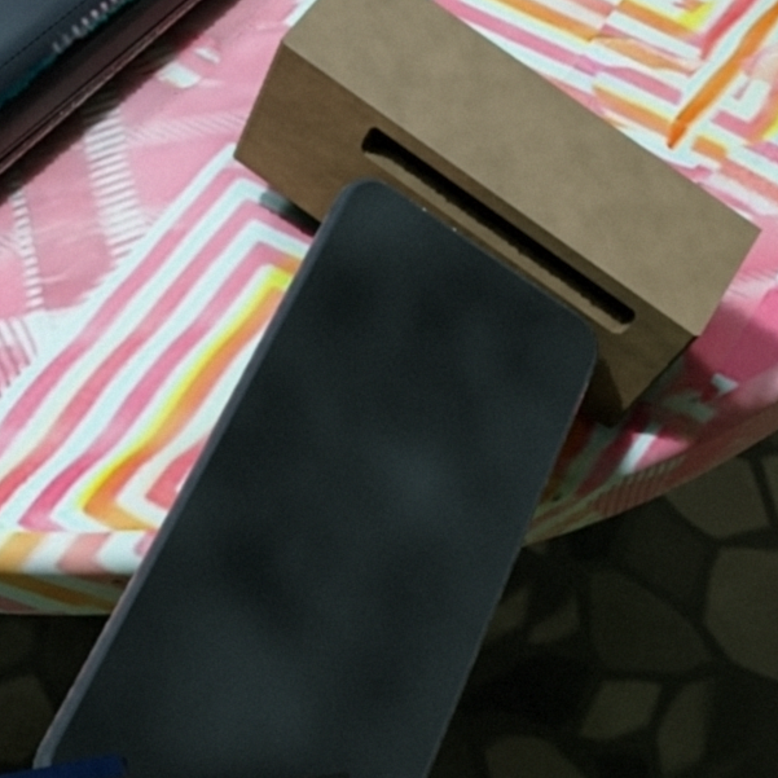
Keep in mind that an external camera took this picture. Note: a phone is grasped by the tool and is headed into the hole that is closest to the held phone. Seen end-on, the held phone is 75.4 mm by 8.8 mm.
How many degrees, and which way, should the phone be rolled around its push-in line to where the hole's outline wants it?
11° counterclockwise.

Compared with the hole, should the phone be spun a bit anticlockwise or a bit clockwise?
anticlockwise

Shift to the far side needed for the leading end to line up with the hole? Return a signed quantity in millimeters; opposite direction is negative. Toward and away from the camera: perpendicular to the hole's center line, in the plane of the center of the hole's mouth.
0.0

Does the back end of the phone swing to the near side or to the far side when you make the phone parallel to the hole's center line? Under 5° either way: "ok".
ok

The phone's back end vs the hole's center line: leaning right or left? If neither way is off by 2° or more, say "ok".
right

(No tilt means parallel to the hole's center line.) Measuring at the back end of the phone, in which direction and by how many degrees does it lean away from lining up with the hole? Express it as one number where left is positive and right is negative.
-9°
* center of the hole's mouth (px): (495, 230)
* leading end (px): (479, 253)
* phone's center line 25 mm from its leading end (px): (441, 334)
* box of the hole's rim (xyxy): [357, 123, 639, 337]
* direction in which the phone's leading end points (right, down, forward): [0.40, -0.68, 0.61]
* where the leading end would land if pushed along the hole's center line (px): (495, 230)
